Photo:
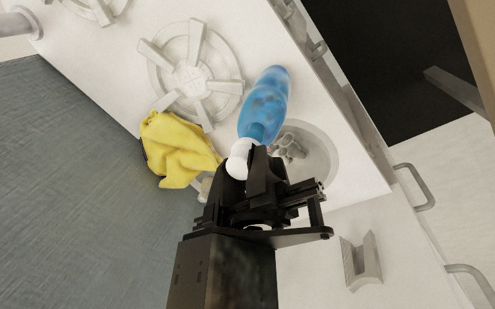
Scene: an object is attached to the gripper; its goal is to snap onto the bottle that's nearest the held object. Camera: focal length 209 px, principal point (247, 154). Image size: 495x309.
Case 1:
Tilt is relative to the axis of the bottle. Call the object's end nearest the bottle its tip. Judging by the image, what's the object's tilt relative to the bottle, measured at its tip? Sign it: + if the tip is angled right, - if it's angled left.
5°

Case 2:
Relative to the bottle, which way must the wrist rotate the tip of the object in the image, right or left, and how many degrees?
Left, 5 degrees
